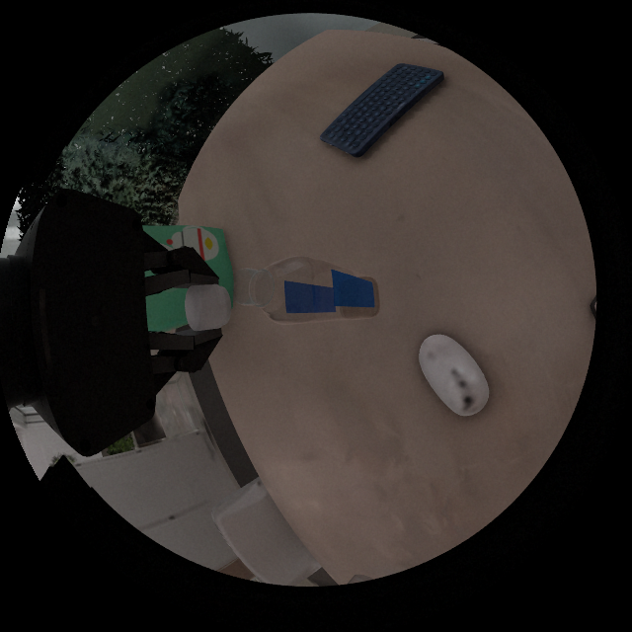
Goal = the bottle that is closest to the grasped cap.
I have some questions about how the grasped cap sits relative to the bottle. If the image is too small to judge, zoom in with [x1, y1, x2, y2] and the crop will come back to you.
[180, 260, 300, 380]
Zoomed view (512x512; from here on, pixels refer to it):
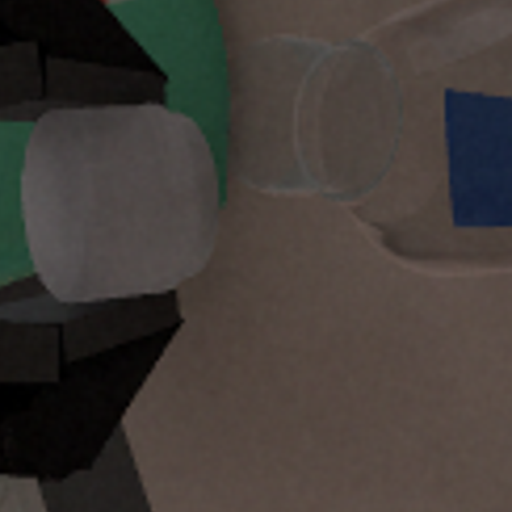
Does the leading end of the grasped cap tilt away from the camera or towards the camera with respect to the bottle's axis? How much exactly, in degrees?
towards, 2 deg
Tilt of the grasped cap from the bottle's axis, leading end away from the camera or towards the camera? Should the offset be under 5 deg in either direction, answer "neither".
neither
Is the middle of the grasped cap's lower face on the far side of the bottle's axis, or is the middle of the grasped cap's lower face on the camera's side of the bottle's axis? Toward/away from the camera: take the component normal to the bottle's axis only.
far side
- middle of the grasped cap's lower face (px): x=178, y=195
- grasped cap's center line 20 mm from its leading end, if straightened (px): x=76, y=194
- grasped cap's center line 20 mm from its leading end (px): x=75, y=204
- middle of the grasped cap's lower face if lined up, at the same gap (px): x=235, y=110
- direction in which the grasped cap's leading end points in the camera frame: [0.60, -0.10, 0.79]
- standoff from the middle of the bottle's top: 7 mm
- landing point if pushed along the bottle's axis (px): x=212, y=195
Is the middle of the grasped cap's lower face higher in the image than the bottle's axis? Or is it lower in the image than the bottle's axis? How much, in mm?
lower, 15 mm
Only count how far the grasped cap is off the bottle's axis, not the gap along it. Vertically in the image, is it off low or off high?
Low
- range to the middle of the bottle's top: 15.9 cm
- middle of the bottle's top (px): x=271, y=113
